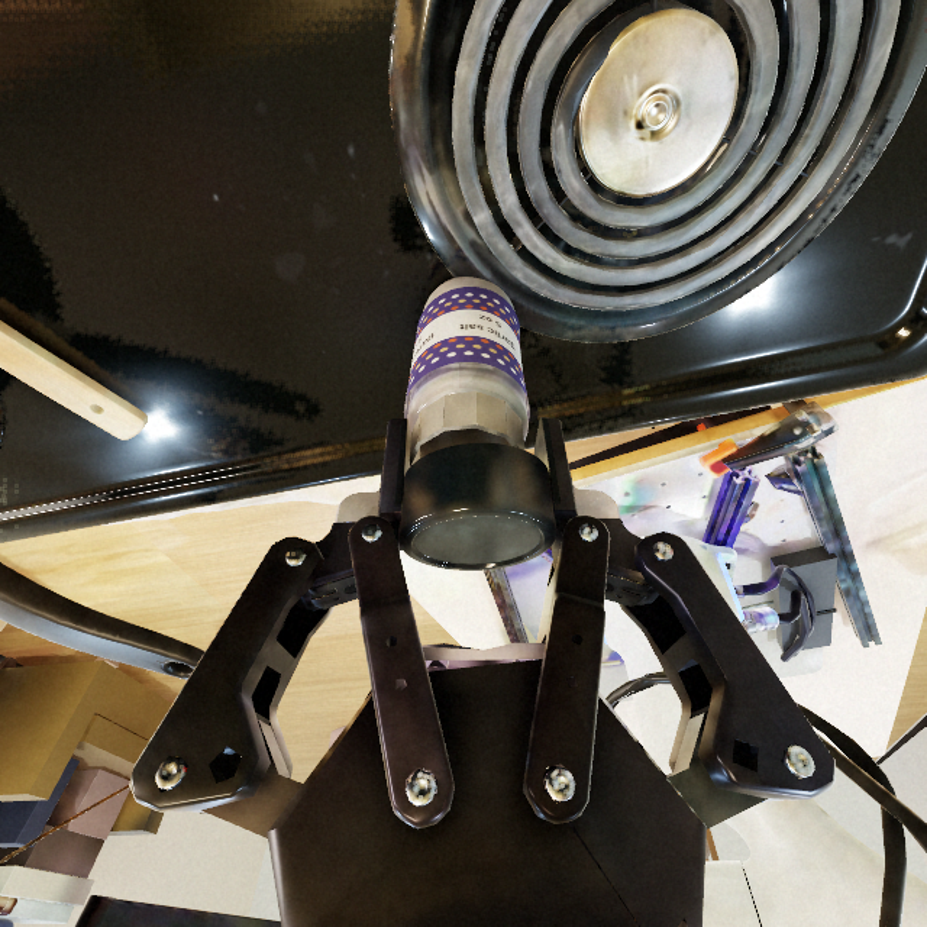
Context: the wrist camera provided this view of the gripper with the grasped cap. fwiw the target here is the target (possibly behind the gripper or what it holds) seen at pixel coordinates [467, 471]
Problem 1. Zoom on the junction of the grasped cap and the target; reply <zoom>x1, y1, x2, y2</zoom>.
<zoom>320, 350, 600, 630</zoom>
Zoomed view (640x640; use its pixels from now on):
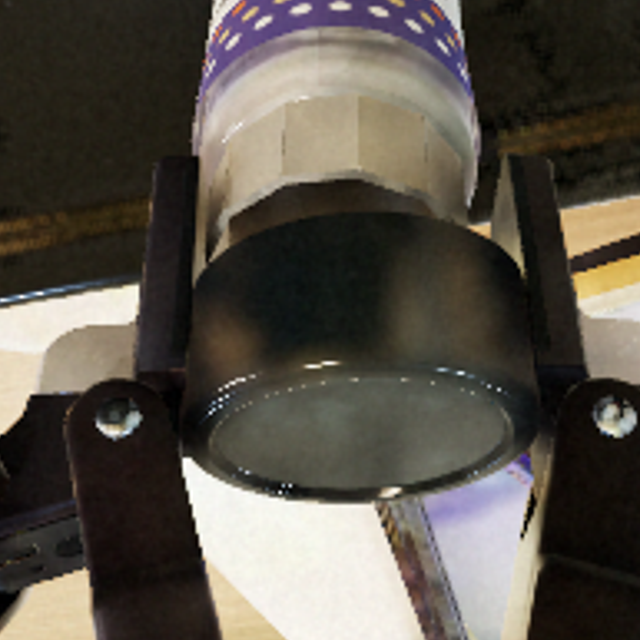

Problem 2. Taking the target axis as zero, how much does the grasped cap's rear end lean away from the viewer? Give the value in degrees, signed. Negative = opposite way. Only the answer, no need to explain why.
14

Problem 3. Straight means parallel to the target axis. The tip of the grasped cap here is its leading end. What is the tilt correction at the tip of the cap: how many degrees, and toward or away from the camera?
14° away from the camera

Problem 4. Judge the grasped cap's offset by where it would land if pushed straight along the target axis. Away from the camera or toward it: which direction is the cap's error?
Toward the camera.

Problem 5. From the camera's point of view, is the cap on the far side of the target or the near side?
The near side

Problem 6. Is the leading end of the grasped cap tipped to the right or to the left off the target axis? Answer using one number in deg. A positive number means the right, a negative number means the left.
-1

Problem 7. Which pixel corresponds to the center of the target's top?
[337, 277]

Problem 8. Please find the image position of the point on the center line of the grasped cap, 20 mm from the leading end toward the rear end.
[362, 438]

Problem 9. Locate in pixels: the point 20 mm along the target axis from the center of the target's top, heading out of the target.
[336, 385]

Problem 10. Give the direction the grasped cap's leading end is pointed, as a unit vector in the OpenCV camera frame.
[0.00, -0.84, 0.54]

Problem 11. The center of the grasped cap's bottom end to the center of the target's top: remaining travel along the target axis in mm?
7.9 mm

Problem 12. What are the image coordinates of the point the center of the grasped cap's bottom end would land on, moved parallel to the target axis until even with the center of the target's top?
[359, 260]
